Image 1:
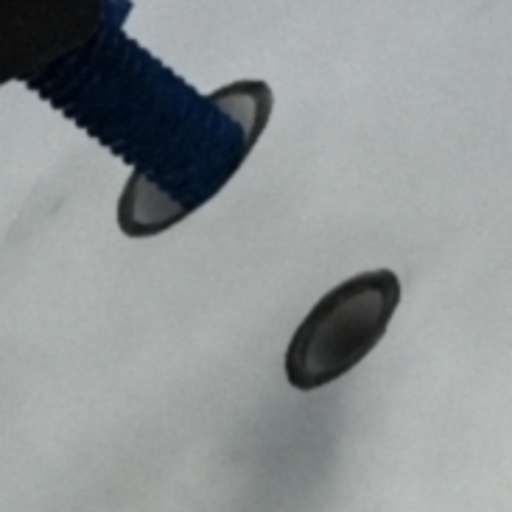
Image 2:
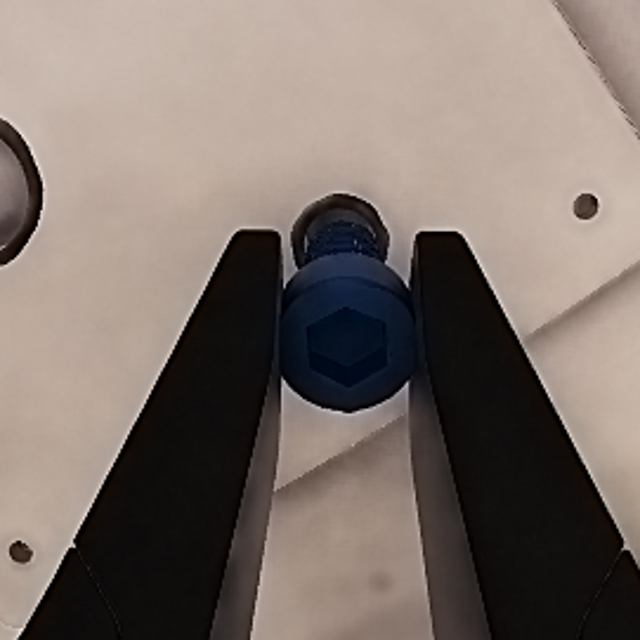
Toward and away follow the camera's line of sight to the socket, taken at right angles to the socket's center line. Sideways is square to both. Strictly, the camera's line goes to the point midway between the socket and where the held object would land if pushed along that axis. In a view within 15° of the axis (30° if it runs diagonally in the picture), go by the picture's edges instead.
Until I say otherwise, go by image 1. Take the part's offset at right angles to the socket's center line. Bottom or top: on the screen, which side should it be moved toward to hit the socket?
bottom
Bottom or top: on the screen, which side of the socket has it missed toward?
top
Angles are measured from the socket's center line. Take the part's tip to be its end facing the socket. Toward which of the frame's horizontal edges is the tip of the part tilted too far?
Toward the top edge
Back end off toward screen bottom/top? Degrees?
Toward screen bottom, 5°
